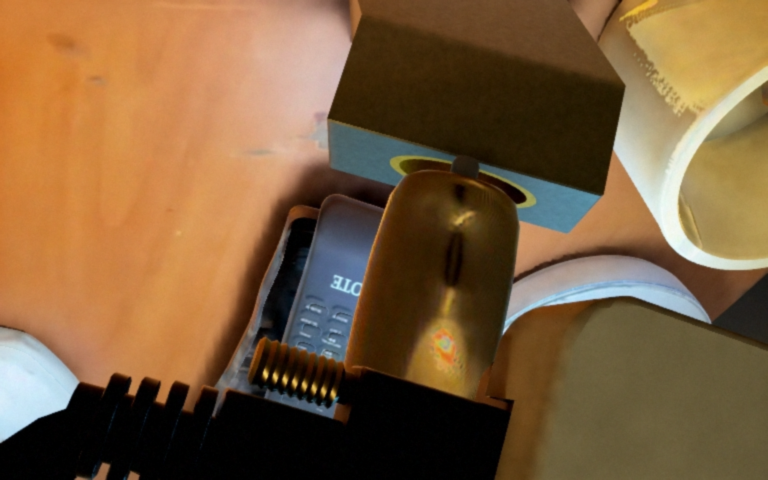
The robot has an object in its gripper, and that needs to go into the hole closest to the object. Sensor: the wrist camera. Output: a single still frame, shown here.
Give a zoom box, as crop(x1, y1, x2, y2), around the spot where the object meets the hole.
crop(230, 30, 610, 410)
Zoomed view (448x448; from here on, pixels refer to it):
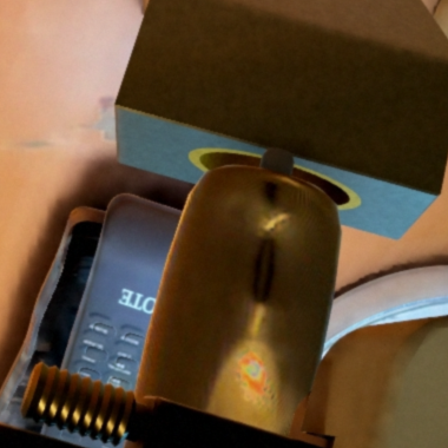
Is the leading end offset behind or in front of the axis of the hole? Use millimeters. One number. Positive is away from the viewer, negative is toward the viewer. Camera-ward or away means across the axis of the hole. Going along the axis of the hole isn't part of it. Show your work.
Leading end at (279, 154), hole at (274, 179)
Gap along the axis ≈ 1.8 mm
Pushed straight in, it lands at (281, 147)
Its miss has a component of 32.7 px toward the viewer
Scale that way ≈ 1.73 px/mm
Offset = 32.7 / 1.73 = 18.9 mm
So: -18.9
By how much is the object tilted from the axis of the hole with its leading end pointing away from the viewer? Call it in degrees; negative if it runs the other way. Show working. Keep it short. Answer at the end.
If it were straight, the object would be seen about 65° from end-on
It's seen about 65° from end-on
Its back end leans 65 - 65 = 0°
So: 0
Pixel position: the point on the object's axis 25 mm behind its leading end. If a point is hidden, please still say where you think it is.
(255, 255)
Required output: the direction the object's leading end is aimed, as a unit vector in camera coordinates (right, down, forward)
[0.24, -0.92, 0.31]
